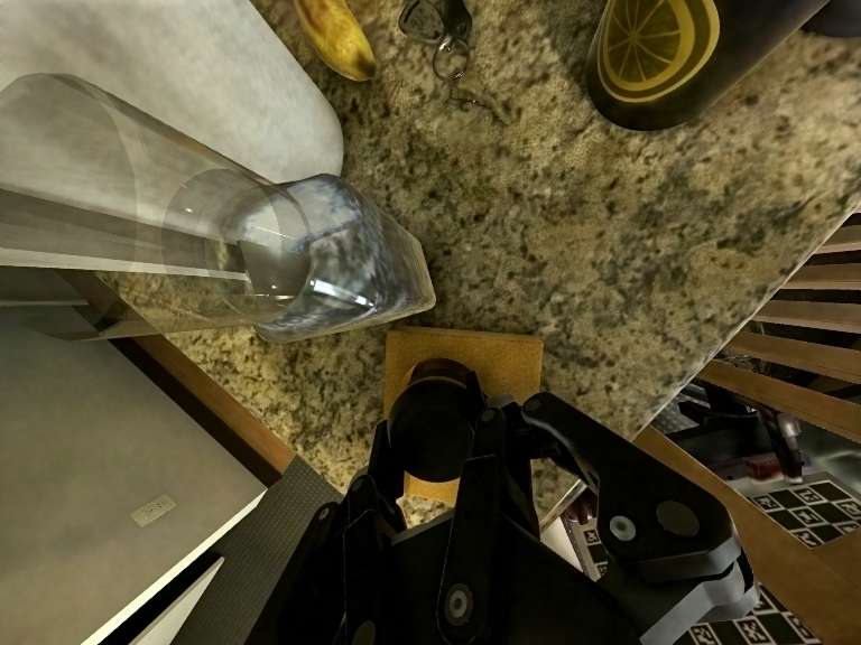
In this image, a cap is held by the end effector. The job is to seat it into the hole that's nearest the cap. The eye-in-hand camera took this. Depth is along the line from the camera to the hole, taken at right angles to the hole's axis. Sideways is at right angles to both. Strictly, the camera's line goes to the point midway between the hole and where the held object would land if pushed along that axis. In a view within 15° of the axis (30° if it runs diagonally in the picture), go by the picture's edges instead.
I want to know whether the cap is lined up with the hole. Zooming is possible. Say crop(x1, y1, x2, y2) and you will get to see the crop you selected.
crop(350, 290, 530, 470)
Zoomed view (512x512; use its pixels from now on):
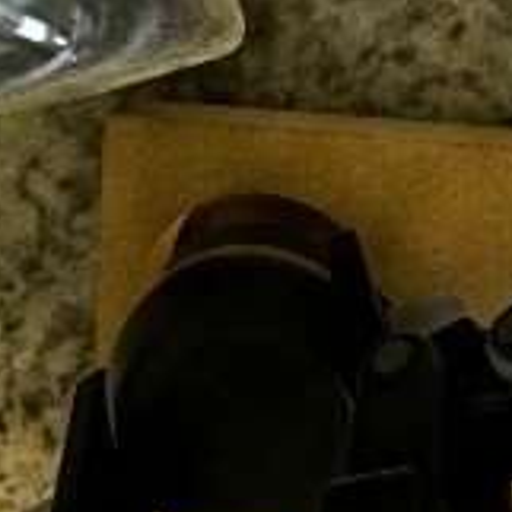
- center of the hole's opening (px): (257, 316)
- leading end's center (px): (253, 323)
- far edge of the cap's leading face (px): (209, 410)
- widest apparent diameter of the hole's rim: 255 px
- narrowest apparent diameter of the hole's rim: 234 px
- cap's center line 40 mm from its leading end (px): (241, 429)
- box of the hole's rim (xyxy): [138, 192, 385, 436]
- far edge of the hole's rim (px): (204, 419)
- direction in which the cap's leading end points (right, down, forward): [0.08, -0.16, 0.98]
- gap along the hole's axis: 4.1 mm
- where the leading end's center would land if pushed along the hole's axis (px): (257, 317)
